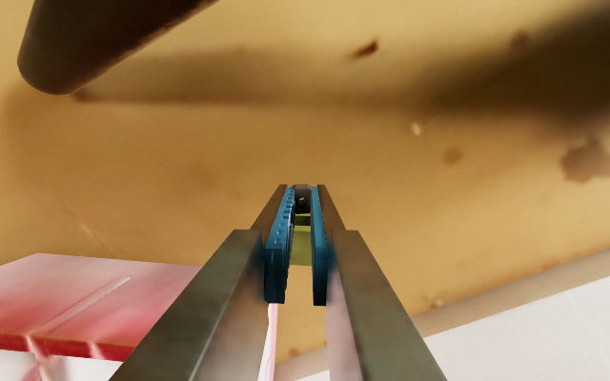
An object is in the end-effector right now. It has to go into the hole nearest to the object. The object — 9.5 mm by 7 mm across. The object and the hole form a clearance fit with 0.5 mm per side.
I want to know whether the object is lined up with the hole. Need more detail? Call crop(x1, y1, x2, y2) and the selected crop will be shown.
crop(250, 160, 350, 260)
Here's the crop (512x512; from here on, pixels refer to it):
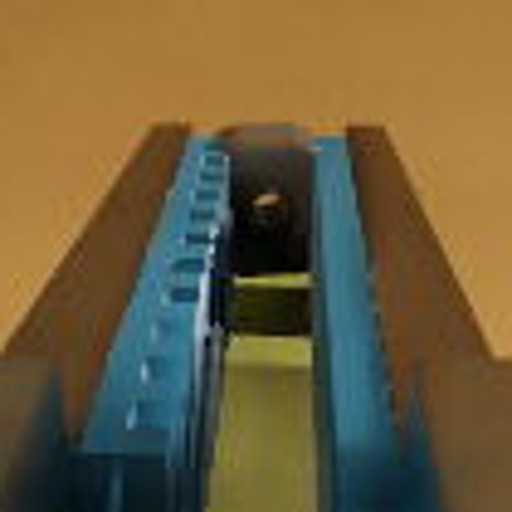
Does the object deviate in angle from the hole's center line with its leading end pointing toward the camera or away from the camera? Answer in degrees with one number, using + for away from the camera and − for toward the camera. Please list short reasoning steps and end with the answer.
If it were straight, the object would be seen about 51° from end-on
It's seen about 64° from end-on
Its tail end leans 64 - 51 = 13° away from the camera, so its leading end points toward the camera
So: -13
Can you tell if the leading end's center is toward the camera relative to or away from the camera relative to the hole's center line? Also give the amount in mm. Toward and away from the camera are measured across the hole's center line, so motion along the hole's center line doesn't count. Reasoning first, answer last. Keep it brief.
Leading end at (267, 261), hole at (264, 309)
Gap along the axis ≈ 11.8 mm
Pushed straight in, it lands at (265, 354)
Its miss has a component of 44.8 px toward the camera
Scale that way ≈ 6.81 px/mm
Offset = 44.8 / 6.81 = 6.6 mm
So: 6.6 mm toward
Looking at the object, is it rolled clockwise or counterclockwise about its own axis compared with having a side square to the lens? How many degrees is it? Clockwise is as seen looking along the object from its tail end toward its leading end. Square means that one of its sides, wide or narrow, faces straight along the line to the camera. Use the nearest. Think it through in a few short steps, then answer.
Across its leading end, its midline runs from (218, 264) to (316, 258)
Square to the camera, that would run from (218, 261) to (316, 261)
So it's rolled about 7° counterclockwise
So: 7° counterclockwise
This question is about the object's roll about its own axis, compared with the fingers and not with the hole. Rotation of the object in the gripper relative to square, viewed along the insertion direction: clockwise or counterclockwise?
Counterclockwise
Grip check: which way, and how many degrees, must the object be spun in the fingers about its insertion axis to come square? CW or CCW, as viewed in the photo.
CW 8°
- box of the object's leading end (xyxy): [215, 243, 322, 281]
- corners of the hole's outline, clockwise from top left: (218, 282), (314, 287), (313, 338), (210, 333)
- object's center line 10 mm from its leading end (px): (267, 159)
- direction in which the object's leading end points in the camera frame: [0.00, 0.94, 0.33]
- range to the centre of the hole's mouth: 9.9 cm
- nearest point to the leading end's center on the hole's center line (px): (265, 219)
